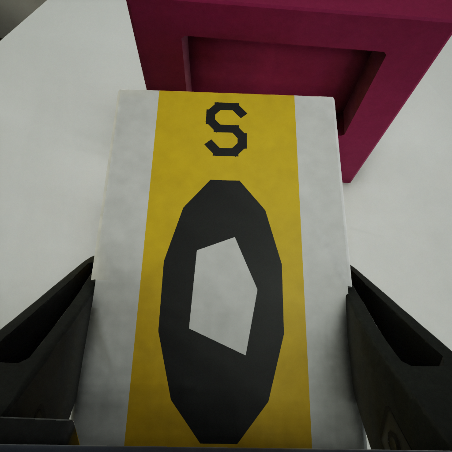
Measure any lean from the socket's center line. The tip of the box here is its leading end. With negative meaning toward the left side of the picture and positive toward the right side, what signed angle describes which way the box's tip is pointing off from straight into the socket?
-3°
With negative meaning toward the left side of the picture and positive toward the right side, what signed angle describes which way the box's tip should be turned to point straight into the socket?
+3°
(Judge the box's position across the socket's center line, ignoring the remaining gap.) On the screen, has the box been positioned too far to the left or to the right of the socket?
It has been positioned too far to the left.
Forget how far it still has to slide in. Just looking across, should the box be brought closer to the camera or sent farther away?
farther away
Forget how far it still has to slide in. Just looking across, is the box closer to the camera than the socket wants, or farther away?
closer
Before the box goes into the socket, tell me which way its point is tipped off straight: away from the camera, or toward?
Toward
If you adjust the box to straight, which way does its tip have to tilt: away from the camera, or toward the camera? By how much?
Away from the camera, 3 degrees
